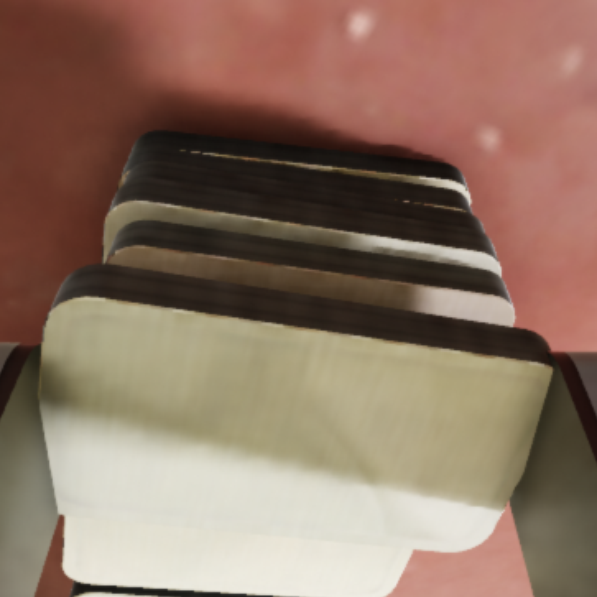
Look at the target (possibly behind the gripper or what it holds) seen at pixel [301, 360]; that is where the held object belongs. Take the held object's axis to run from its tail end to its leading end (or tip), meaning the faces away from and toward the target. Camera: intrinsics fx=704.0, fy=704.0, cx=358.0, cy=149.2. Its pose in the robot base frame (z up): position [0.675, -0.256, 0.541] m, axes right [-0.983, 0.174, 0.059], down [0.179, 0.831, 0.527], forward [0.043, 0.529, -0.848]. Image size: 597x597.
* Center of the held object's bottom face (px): [296, 404]
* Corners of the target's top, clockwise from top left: [102, 239], [528, 299], [453, 453], [90, 417]
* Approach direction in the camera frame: [-0.06, -0.53, 0.85]
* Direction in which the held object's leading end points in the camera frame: [-0.07, -0.47, 0.88]
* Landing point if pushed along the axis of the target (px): [298, 320]
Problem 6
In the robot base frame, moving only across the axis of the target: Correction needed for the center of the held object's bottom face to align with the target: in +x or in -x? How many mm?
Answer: +x, 1 mm
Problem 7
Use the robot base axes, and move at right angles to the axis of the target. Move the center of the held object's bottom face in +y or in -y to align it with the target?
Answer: +y
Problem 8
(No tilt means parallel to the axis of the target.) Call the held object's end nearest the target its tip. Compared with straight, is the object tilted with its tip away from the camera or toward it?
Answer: It's tilted with its tip away from the camera.
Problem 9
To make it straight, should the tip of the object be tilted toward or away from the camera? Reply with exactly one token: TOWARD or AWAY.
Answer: TOWARD
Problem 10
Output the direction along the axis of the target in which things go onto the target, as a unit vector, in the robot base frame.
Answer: [0.00, 0.00, -1.00]
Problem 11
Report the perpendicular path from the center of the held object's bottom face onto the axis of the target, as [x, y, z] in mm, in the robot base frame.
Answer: [1.1, 6.7, 0.0]
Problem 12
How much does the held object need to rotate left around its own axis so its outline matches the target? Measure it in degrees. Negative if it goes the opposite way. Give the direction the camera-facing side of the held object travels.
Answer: 1
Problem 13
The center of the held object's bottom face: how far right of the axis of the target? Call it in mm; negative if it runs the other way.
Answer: 0
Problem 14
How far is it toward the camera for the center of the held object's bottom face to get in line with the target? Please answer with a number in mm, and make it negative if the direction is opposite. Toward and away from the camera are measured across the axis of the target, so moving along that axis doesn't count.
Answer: -7
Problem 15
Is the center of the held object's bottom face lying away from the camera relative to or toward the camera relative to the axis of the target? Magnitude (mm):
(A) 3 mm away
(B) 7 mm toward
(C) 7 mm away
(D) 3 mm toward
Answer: B
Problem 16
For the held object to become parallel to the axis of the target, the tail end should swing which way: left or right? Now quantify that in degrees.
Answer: 0°
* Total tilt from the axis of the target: 4°
